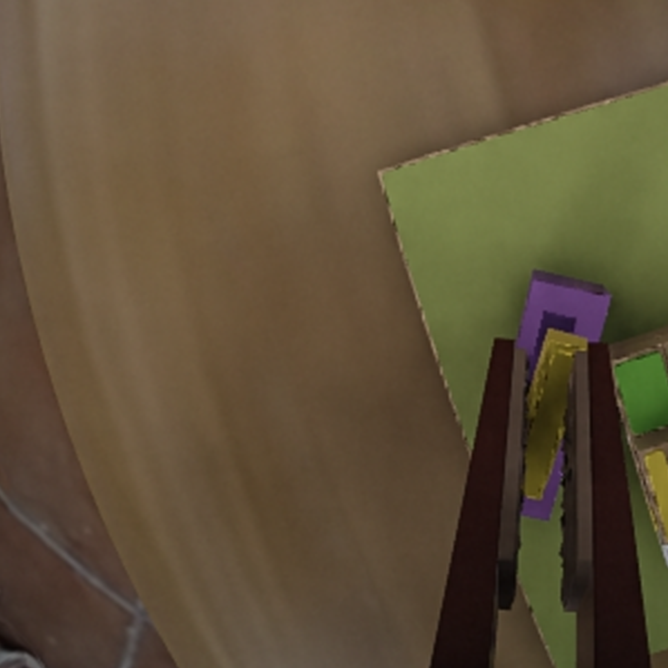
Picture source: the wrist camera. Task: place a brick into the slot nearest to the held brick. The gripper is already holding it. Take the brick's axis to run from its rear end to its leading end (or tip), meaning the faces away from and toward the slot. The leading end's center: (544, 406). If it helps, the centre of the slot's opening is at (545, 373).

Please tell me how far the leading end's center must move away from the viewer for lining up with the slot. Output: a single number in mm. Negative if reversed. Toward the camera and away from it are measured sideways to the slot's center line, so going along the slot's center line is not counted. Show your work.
Leading end at (544, 406), slot at (545, 373)
Gap along the axis ≈ 42.9 mm
Pushed straight in, it lands at (542, 354)
Its miss has a component of 19.2 px toward the viewer
Scale that way ≈ 3.61 px/mm
Offset = 19.2 / 3.61 = 5.3 mm
=> 5.3

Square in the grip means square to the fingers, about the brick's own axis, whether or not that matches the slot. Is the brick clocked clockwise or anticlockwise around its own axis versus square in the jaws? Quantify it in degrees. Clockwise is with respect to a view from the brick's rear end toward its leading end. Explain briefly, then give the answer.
Across its leading end, its midline runs from (525, 401) to (563, 411)
Square in the fingers, that would run from (524, 405) to (564, 407)
So it's rolled about 13° clockwise
=> clockwise, 13°

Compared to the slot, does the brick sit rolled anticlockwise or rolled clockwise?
clockwise
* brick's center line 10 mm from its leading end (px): (545, 425)
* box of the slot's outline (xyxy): [514, 311, 576, 432]
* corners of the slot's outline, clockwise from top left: (543, 311), (576, 318), (546, 432), (514, 425)
